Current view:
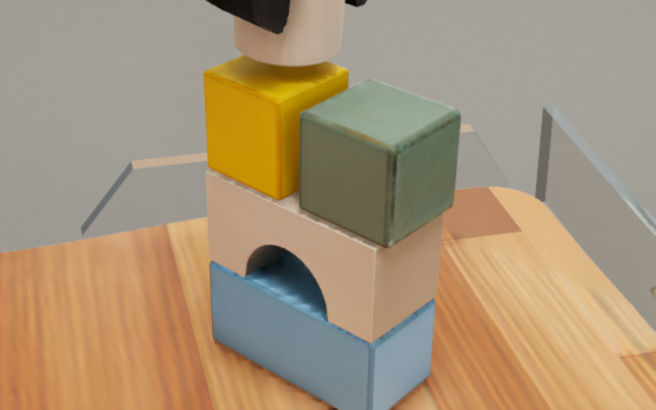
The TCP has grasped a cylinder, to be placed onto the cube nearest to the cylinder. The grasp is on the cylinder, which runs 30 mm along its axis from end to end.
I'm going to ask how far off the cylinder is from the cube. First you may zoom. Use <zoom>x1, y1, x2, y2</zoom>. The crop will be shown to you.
<zoom>140, 0, 410, 270</zoom>
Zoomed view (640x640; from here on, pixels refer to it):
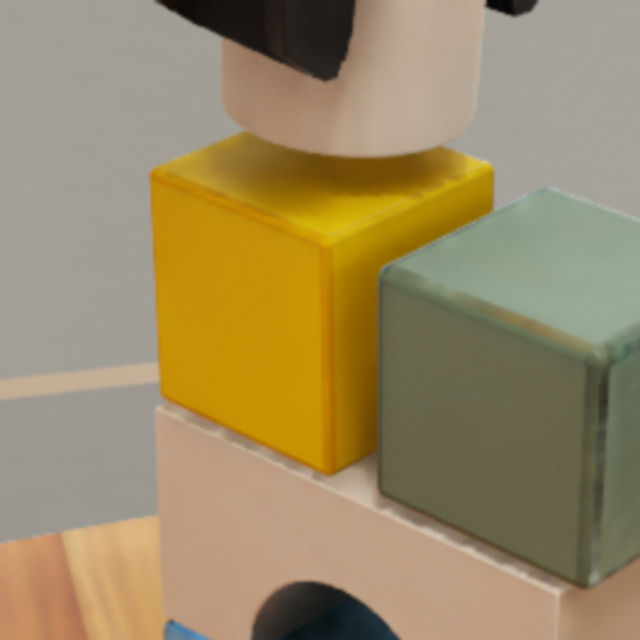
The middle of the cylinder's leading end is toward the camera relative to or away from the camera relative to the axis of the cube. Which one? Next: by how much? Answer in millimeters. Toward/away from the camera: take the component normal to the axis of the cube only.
3.1 mm away
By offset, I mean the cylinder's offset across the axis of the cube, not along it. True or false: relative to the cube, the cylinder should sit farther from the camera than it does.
False
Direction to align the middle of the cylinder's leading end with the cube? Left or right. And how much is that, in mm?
2.8 mm left
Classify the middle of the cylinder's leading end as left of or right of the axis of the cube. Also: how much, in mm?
2.8 mm right
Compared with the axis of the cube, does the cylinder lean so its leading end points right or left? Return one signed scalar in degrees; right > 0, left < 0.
-3
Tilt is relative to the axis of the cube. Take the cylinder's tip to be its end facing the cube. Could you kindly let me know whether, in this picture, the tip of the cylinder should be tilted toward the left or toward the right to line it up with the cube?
The tip should be tilted toward the right.
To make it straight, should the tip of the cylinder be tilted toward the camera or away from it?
The tip should be tilted 2° toward the camera.
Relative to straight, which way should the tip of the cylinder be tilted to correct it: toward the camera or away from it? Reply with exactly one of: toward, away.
toward
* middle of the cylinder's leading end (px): (347, 105)
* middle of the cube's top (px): (322, 163)
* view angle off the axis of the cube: 67°
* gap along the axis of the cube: 5.7 mm
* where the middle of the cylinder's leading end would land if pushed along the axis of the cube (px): (347, 152)
